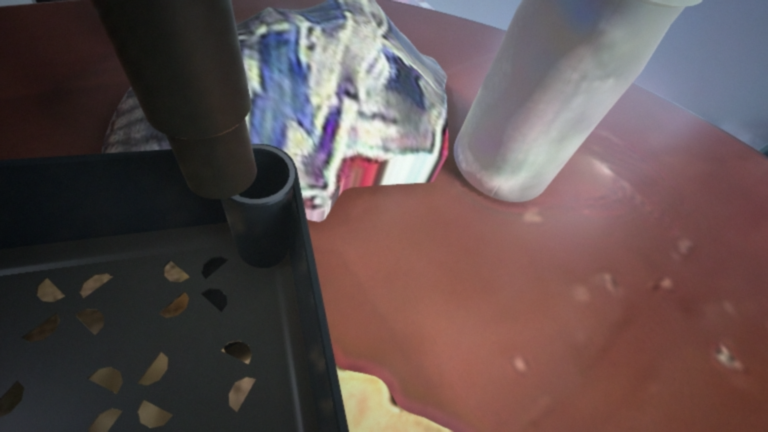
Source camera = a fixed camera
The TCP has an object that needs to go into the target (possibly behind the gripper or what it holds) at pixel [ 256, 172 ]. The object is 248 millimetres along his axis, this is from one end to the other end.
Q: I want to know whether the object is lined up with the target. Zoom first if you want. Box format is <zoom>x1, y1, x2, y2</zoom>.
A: <zoom>110, 0, 410, 300</zoom>
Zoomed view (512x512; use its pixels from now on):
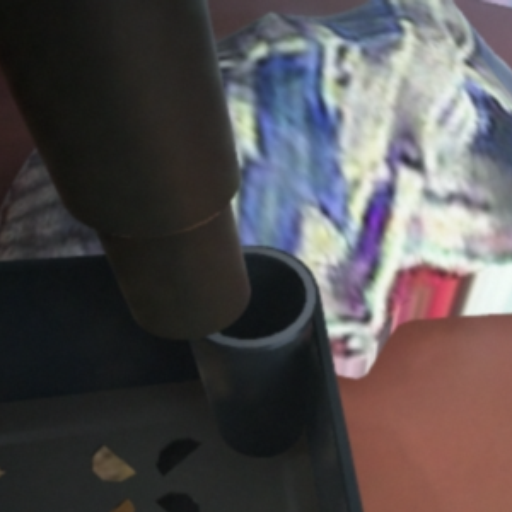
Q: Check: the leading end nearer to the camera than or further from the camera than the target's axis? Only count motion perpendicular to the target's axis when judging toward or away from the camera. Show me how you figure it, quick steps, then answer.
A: Leading end at (192, 299), target at (249, 294)
Gap along the axis ≈ 5.7 mm
Pushed straight in, it lands at (199, 327)
Its miss has a component of 26.3 px nearer to the camera
Scale that way ≈ 6.12 px/mm
Offset = 26.3 / 6.12 = 4.3 mm
So: Nearer
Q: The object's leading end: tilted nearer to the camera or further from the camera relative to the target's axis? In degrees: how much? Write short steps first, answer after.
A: If it were straight, the object would be seen about 39° from end-on
It's seen about 45° from end-on
Its back end leans 45 - 39 = 6° further from the camera, so its leading end points nearer to the camera
So: Nearer, 6°
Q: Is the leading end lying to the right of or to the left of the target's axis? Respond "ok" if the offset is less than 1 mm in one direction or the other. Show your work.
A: Leading end at (192, 299), target at (249, 294)
Gap along the axis ≈ 5.7 mm
Pushed straight in, it lands at (199, 327)
Its miss has a component of 55.6 px to the left
Scale that way ≈ 8.13 px/mm
Offset = 55.6 / 8.13 = 6.8 mm
So: Left
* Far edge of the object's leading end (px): (187, 260)
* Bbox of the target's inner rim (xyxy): [193, 255, 303, 337]
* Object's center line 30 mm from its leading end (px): (112, 56)
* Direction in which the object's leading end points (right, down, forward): [-0.10, 0.60, 0.79]
